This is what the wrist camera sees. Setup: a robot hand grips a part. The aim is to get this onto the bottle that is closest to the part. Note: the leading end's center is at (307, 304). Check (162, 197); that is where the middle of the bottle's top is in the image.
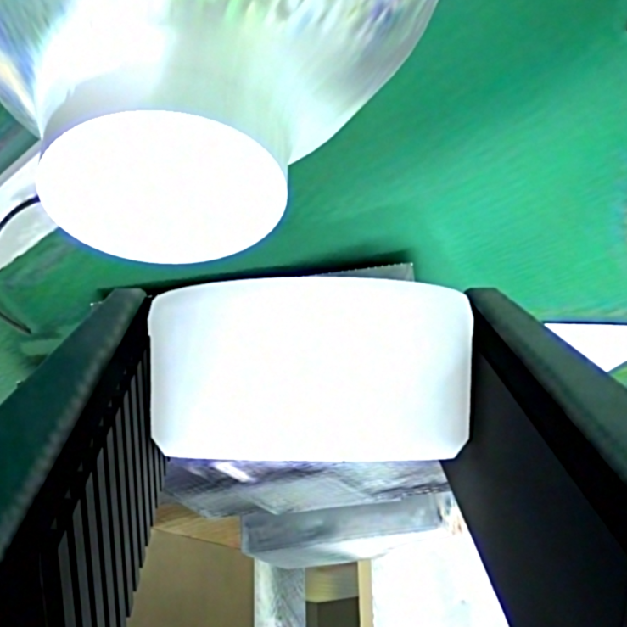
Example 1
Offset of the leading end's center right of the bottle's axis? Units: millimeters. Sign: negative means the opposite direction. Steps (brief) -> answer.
Leading end at (307, 304), bottle at (162, 197)
Gap along the axis ≈ 15.4 mm
Pushed straight on, it lands at (305, 191)
Its miss has a component of 142.3 px right
Scale that way ≈ 8.3 px/mm
Offset = 142.3 / 8.3 = 17.1 mm
=> 17.1

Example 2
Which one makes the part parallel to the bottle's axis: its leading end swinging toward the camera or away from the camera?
Away

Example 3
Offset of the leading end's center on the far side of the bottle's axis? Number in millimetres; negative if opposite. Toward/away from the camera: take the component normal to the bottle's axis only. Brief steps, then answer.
Leading end at (307, 304), bottle at (162, 197)
Gap along the axis ≈ 15.4 mm
Pushed straight on, it lands at (305, 191)
Its miss has a component of 7.2 px toward the camera
Scale that way ≈ 5.04 px/mm
Offset = 7.2 / 5.04 = 1.4 mm
=> -1.4
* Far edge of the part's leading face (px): (295, 324)
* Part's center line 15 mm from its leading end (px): (307, 437)
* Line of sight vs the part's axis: 82°
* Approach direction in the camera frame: [0.01, -0.93, 0.37]
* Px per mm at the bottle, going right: 8.3
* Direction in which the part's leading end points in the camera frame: [0.01, -1.00, 0.03]
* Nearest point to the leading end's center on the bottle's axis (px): (157, 308)
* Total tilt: 21°
